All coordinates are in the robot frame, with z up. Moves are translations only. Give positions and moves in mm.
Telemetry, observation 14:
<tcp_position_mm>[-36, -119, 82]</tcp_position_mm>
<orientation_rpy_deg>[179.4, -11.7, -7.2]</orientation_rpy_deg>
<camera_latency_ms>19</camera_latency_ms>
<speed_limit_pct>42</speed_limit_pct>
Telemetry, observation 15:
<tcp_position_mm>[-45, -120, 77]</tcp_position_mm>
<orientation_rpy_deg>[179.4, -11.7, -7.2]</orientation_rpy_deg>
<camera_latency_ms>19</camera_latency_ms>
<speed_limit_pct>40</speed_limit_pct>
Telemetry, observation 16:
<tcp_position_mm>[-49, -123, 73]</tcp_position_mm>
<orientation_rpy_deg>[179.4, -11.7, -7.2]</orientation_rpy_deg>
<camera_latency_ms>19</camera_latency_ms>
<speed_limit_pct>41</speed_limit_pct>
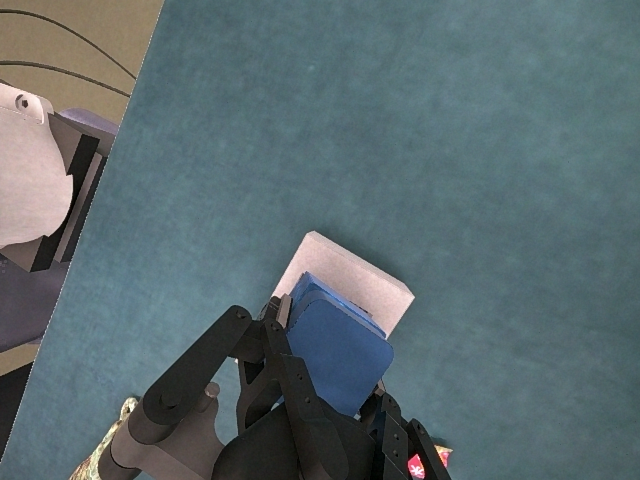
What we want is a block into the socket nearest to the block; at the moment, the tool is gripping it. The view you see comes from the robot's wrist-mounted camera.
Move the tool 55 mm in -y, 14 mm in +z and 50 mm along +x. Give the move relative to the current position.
[50, -55, 14]
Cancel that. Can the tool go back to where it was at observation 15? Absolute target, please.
[-45, -120, 77]
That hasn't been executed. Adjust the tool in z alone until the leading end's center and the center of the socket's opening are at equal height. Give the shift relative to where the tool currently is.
[0, 0, -16]
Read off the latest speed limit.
41%
